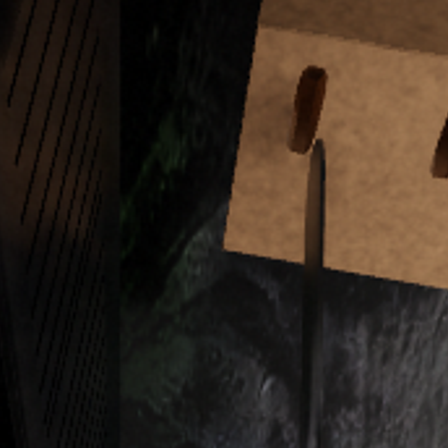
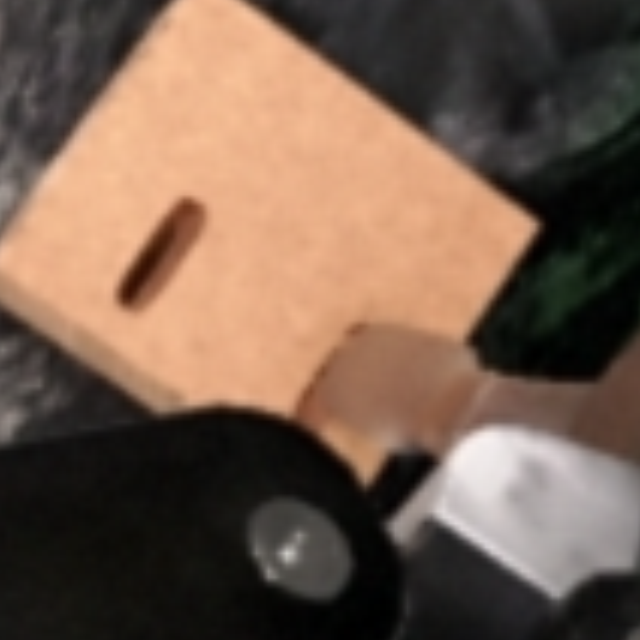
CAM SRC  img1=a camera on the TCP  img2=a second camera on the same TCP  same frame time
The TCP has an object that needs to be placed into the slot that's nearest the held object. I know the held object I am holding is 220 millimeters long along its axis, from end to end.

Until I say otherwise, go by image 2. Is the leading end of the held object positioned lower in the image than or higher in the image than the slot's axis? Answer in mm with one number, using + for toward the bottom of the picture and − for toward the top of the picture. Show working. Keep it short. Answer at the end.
Leading end at [339, 359], slot at [336, 379]
Gap along the axis ≈ 11.0 mm
Pushed straight in, it lands at [320, 361]
Its miss has a component of 18.8 px toward the top of the picture
Scale that way ≈ 5.84 px/mm
Offset = 18.8 / 5.84 = 3.2 mm
Answer: -3.2
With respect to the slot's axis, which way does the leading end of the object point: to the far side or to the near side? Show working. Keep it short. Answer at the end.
Leading end at [339, 359]
50 mm back along its center line: [381, 383]
If it were straight, that would be at [443, 352]
The difference has a component of 60.9 px to the near side
At about 6.83 px/mm, that's 60.9 / 6.83 = 8.9 mm
Its tail end leans asin(8.9 / 50) = 10° that way, so its leading end points to the far side
Answer: Far side
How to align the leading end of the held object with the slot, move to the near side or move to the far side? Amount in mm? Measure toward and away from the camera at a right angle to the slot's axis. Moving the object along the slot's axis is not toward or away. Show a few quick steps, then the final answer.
Image 2: leading end at [339, 359], slot at [336, 379]
Image 1: leading end at [315, 152], slot at [306, 111]
Let g be the gap along the axis, d the offset away from image 2's camera, and s the offset downward in image 2
s ≈ -3.2 mm
In image 2 it looks 0.7 mm out along the axis: 0.29 g + 0.96 d + 0.02 s = 0.7
In image 1 it looks 7.6 mm out along the axis: 0.62 g + 0.47 d - 0.63 s = 7.6
Solving: g = 10.9 mm, d = -2.5 mm
Answer: 2.5 mm to the far side
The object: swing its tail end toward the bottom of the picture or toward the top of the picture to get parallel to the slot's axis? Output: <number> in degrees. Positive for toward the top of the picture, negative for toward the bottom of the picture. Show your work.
Leading end at [339, 359]
50 mm back along its center line: [381, 383]
If it were straight, that would be at [443, 352]
The difference has a component of 27.8 px toward the bottom of the picture
At about 7.16 px/mm, that's 27.8 / 7.16 = 3.9 mm
Its tail end leans asin(3.9 / 50) = 4° that way, so its leading end points toward the top of the picture
Answer: +4
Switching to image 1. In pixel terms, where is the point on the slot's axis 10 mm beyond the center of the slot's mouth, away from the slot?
[300, 143]
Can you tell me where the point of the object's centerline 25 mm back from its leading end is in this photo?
[314, 218]
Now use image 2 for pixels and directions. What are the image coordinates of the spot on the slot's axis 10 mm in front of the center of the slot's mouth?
[353, 378]
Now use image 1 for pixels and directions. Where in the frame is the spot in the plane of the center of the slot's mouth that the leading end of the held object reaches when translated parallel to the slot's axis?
[321, 118]
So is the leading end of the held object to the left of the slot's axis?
No
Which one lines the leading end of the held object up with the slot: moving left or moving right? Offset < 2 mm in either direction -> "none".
Left
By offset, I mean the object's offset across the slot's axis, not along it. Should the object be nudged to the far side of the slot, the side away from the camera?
No
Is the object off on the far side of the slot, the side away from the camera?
Yes
